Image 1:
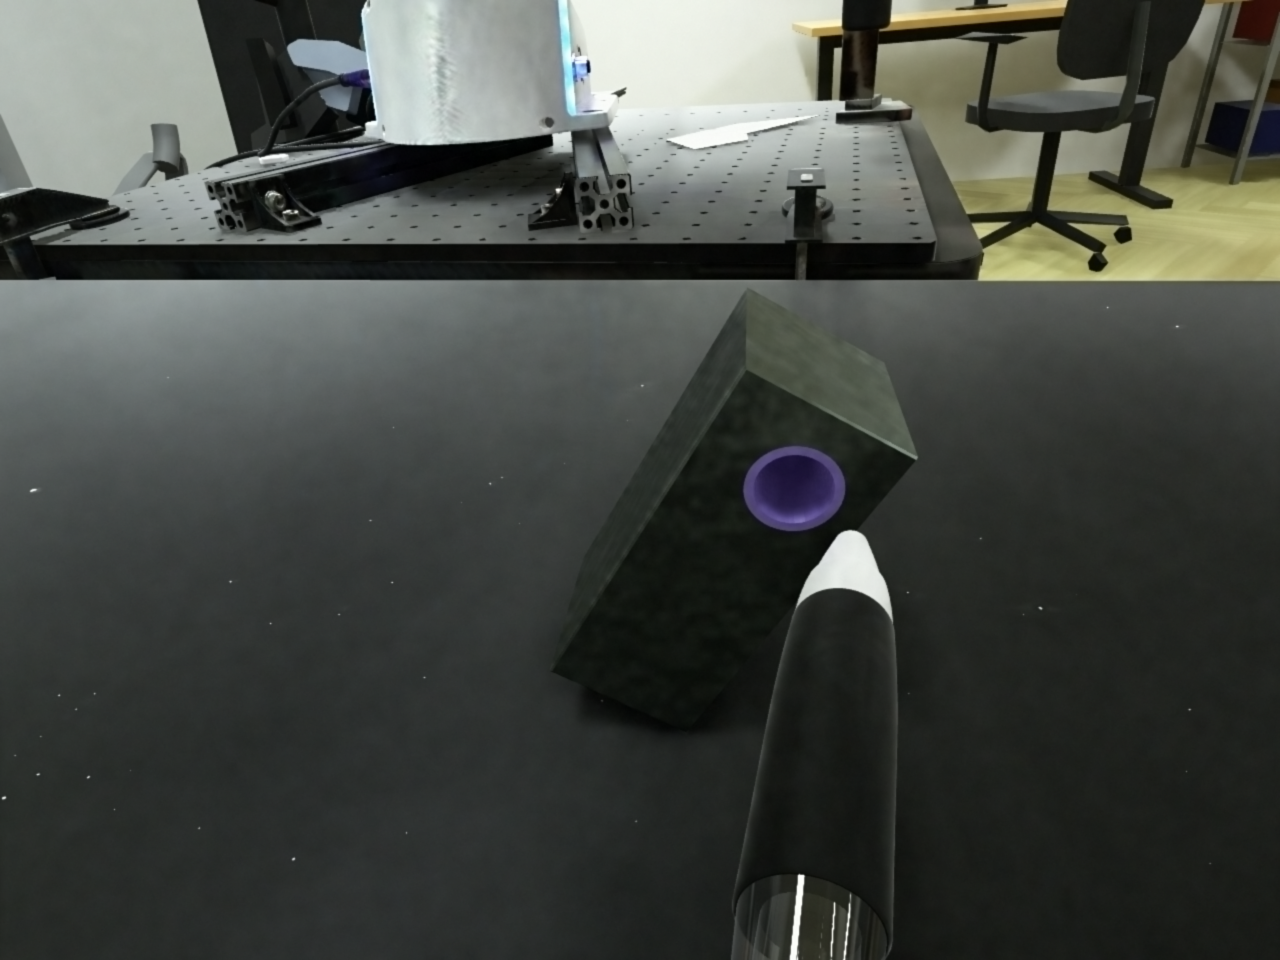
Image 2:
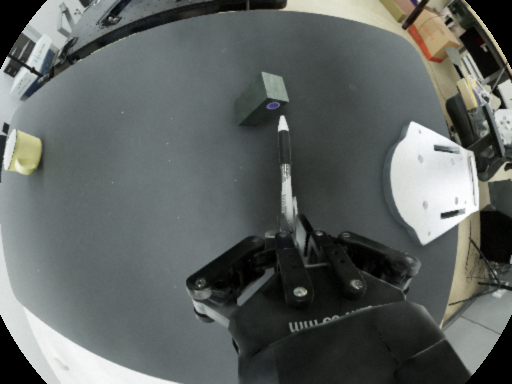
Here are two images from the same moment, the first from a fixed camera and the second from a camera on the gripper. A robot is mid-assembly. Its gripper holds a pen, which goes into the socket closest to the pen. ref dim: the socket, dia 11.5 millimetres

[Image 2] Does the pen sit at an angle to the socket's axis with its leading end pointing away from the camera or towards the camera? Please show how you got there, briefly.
If it were straight, the pen would be seen about 66° from end-on
It's seen about 58° from end-on
Its back end leans 66 - 58 = 8° towards the camera, so its leading end points away from the camera
Answer: away

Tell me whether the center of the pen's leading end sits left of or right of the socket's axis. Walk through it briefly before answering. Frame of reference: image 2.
Leading end at (282, 116), socket at (273, 105)
Gap along the axis ≈ 14.4 mm
Pushed straight in, it lands at (279, 104)
Its miss has a component of 6.2 px right
Scale that way ≈ 0.95 px/mm
Offset = 6.2 / 0.95 = 6.5 mm
Answer: right
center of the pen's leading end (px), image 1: (851, 543)
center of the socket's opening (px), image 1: (793, 490)
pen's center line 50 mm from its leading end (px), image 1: (813, 886)
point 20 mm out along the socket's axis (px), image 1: (801, 577)
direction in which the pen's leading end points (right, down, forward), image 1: [0.28, -0.42, 0.86]
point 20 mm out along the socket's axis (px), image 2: (277, 122)
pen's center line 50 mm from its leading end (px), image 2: (285, 161)
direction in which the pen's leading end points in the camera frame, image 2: [-0.01, -0.98, 0.17]
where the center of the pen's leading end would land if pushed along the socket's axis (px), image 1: (840, 483)

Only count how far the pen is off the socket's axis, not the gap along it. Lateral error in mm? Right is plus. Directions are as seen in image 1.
6.5 mm

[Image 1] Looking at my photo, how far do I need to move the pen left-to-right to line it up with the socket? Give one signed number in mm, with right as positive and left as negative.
-6.5 mm

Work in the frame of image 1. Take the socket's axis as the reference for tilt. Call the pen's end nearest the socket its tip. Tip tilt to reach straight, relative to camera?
8° toward the camera.

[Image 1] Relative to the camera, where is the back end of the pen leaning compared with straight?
Toward the camera
